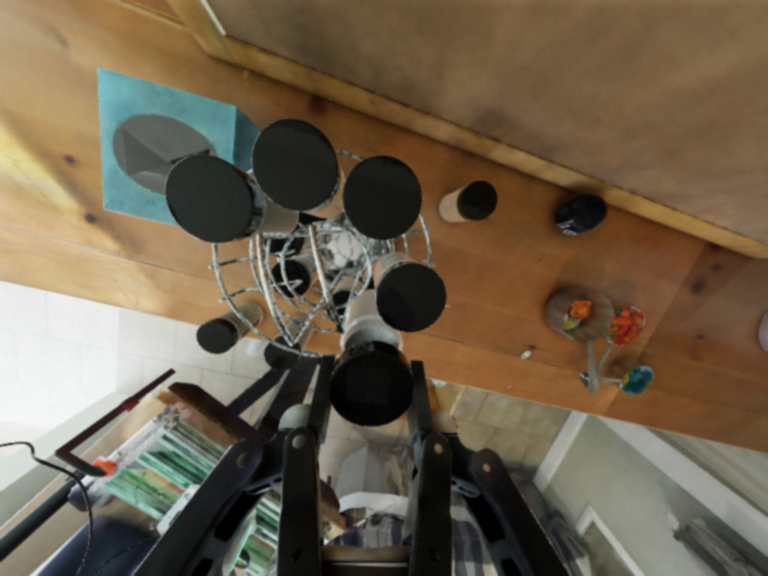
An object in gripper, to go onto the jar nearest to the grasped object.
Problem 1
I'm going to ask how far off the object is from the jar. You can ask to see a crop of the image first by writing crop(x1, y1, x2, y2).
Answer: crop(310, 300, 460, 450)
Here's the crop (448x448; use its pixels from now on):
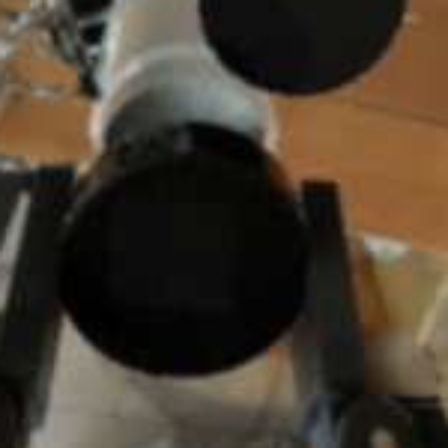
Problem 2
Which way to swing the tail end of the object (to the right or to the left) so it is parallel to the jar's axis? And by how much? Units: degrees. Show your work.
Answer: Leading end at [185, 228]
10 mm back along its center line: [185, 263]
If it were straight, that would be at [186, 264]
The difference has a component of 0.8 px to the left
At about 5.77 px/mm, that's 0.8 / 5.77 = 0.1 mm
Its tail end leans asin(0.1 / 10) = 1° that way, so its leading end points to the right
Answer: 1° right
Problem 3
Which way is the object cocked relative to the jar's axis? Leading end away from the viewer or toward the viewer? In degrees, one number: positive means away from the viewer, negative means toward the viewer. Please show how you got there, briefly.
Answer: If it were straight, the object would be seen about 35° from end-on
It's seen about 34° from end-on
Its tail end leans 35 - 34 = 1° toward the viewer, so its leading end points away from the viewer
Answer: 1
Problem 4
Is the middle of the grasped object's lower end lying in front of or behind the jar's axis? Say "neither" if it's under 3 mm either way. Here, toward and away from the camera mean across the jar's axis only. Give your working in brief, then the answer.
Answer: Leading end at [185, 228], jar at [184, 162]
Gap along the axis ≈ 20.9 mm
Pushed straight on, it lands at [184, 170]
Its miss has a component of 7.4 px away from the viewer
Scale that way ≈ 4.16 px/mm
Offset = 7.4 / 4.16 = 1.8 mm
Answer: neither
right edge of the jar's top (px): [277, 158]
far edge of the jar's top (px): [186, 243]
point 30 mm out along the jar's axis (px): [187, 251]
